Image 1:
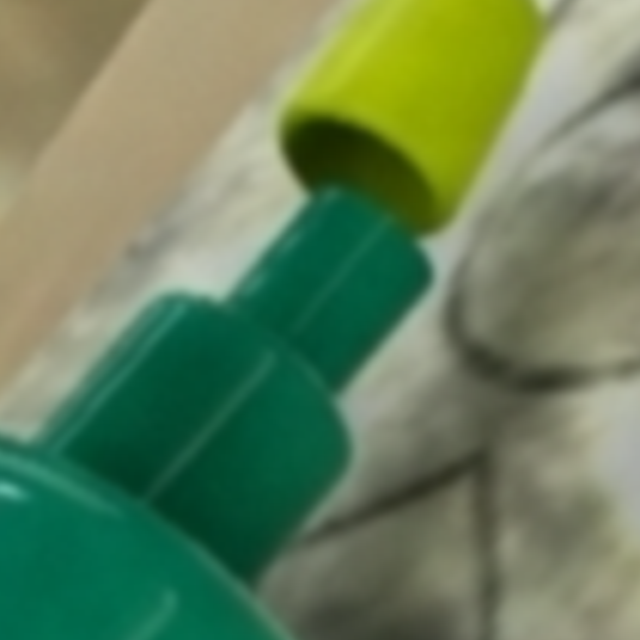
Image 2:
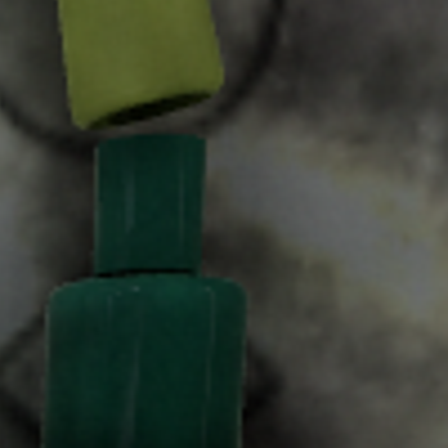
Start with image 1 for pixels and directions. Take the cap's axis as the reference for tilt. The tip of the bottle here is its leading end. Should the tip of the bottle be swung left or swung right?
It should be swung left.
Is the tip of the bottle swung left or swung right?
It's swung right.
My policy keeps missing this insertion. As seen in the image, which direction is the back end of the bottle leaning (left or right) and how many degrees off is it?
Left, 8 degrees
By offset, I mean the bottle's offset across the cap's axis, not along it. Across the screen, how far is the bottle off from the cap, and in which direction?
3 mm to the right
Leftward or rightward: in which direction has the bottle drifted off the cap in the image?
Rightward
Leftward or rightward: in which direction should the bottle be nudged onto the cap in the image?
Leftward
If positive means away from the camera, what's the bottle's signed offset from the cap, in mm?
+1 mm
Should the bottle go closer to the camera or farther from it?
Closer
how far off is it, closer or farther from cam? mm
farther, 1 mm
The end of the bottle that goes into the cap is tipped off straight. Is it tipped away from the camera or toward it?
toward
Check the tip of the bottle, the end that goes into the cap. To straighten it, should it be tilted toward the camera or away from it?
Away from it
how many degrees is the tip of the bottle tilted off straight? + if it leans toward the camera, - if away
+10°
